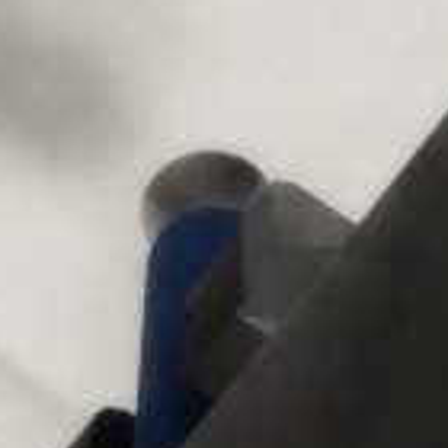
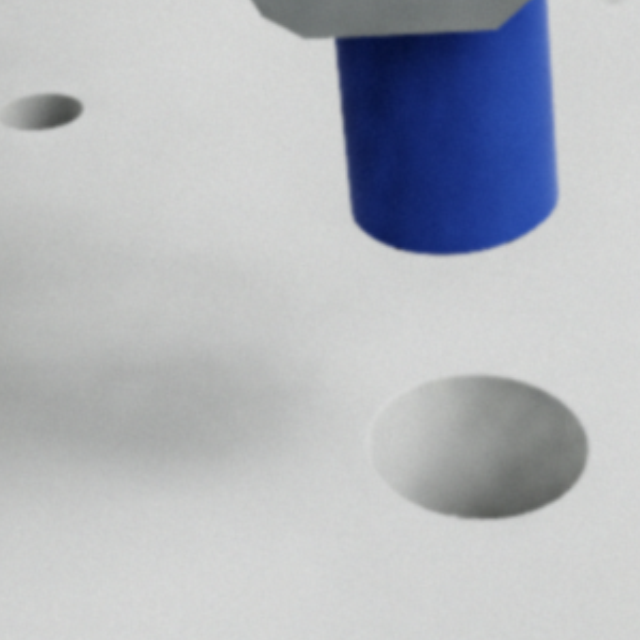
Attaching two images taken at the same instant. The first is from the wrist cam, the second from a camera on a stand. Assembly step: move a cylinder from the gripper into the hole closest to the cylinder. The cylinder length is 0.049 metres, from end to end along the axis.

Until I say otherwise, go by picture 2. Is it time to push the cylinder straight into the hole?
No. Tilt the cylinder's rear end 6° right, pivoting on its leading end. Shift the cylinder 3 mm right and 2 mm toward the camera. Then push it straight in.
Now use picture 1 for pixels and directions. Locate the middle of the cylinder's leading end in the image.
[217, 271]
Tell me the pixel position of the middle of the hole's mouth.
[208, 213]
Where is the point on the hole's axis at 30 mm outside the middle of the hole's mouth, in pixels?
[234, 358]
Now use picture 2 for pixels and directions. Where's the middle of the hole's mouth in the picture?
[478, 440]
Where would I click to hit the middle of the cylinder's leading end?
[455, 202]
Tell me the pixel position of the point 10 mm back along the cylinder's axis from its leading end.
[446, 81]
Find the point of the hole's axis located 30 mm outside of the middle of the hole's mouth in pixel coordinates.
[494, 82]
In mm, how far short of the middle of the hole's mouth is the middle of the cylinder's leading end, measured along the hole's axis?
19 mm
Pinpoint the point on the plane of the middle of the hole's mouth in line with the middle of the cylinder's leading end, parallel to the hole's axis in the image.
[447, 418]
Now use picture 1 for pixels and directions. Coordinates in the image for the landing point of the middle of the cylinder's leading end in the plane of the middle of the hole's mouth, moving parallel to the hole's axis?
[202, 188]
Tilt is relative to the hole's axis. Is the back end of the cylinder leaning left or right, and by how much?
Left, 4°
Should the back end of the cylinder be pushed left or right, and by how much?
Right, 4°
